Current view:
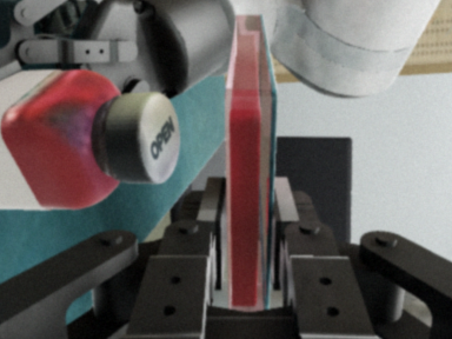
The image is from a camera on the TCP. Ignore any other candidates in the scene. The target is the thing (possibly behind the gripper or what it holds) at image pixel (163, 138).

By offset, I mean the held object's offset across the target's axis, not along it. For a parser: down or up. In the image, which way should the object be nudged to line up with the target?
up

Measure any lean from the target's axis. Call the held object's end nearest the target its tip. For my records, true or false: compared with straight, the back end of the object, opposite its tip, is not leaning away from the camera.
False

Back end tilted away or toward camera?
away

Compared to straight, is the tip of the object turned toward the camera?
Yes

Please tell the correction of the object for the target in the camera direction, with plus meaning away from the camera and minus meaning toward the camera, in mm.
+9.6 mm
